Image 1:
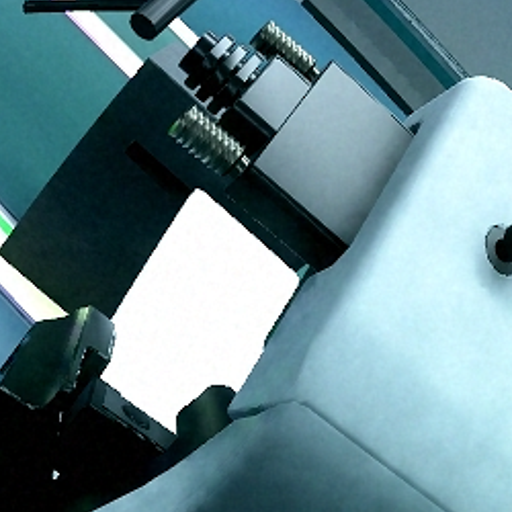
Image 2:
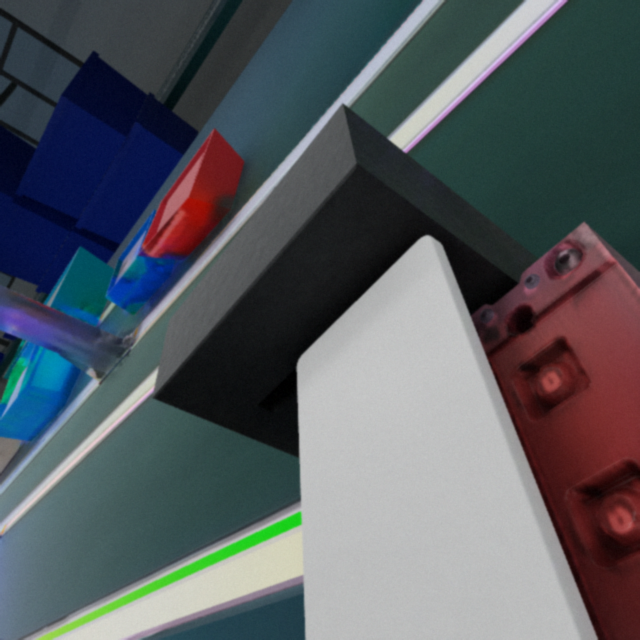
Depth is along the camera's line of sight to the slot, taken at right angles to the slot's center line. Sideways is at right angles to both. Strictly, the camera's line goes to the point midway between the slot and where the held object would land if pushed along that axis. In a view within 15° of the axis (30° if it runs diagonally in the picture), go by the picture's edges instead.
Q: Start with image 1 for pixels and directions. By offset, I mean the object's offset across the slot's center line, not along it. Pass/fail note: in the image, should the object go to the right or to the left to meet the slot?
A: To the left
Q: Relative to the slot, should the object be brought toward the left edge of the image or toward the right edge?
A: It should be brought toward the left edge.
